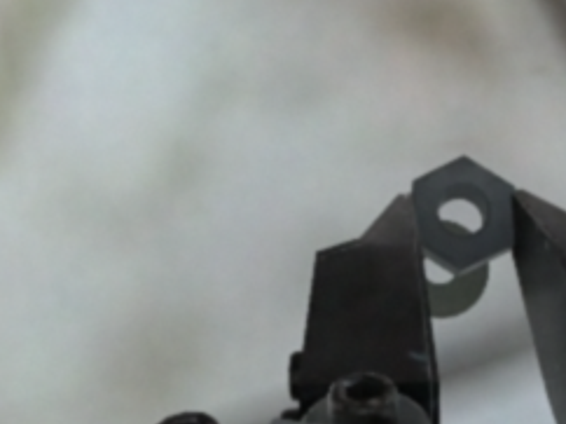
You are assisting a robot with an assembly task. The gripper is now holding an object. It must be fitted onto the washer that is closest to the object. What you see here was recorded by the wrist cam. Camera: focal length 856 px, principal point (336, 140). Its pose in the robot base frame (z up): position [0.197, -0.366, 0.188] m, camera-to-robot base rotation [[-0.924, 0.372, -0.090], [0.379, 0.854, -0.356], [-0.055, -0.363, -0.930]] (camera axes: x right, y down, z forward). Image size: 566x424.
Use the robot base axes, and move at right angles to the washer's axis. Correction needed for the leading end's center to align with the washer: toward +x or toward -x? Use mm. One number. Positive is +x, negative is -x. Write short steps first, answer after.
Move to the right ≈ -2.8 mm, along [-0.93, 0.38, 0.00]
Move toward the bottom of the picture ≈ 5.1 mm, along [0.38, 0.93, 0.00]
x: -2.8 × -0.93 + 5.1 × 0.38 = 4.5 mm
=> 4.5
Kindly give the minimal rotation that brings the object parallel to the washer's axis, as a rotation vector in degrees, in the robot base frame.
[3, -2, 0]
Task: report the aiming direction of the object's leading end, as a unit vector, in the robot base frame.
[-0.03, -0.06, -1.00]
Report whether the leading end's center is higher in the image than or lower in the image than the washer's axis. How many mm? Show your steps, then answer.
Leading end at (458, 222), washer at (439, 266)
Gap along the axis ≈ 7.8 mm
Pushed straight on, it lands at (455, 235)
Its miss has a component of 31.1 px toward the top of the picture
Scale that way ≈ 6.09 px/mm
Offset = 31.1 / 6.09 = 5.1 mm
=> higher, 5.1 mm
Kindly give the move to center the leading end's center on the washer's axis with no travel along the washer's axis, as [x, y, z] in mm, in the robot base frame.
[4.5, 3.7, 0.0]
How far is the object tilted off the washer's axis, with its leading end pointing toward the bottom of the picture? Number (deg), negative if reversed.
-4
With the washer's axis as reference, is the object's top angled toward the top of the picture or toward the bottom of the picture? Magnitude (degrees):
down, 4°
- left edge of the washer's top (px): (389, 267)
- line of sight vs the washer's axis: 13°
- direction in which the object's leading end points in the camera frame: [0.06, 0.30, 0.95]
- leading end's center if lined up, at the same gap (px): (442, 255)
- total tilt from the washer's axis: 4°
